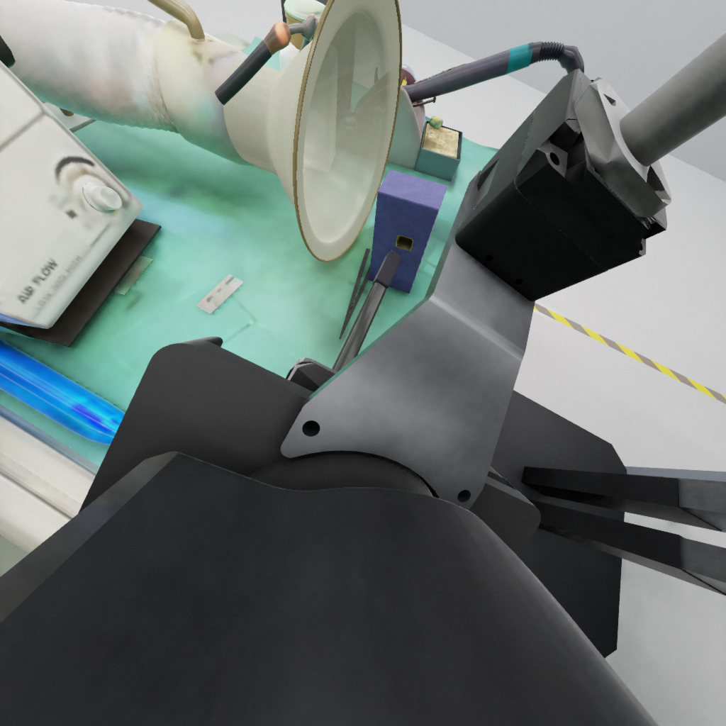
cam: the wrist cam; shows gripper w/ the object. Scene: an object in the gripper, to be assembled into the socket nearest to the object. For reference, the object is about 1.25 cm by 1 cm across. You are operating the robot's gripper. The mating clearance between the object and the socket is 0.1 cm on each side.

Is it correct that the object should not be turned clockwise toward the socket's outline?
Yes

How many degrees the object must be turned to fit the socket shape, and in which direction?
23° counterclockwise

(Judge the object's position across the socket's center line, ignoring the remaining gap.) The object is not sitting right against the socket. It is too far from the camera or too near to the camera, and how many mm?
Too near to the camera, by 4 mm.

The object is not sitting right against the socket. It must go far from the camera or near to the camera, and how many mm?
Far from the camera, by 4 mm.

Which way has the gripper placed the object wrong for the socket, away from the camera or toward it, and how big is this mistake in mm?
Toward the camera, 4 mm.

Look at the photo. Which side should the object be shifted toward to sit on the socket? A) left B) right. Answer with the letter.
B

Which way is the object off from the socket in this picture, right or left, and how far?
Left, 4 mm

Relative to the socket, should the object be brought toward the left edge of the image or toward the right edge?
It should be brought toward the right edge.
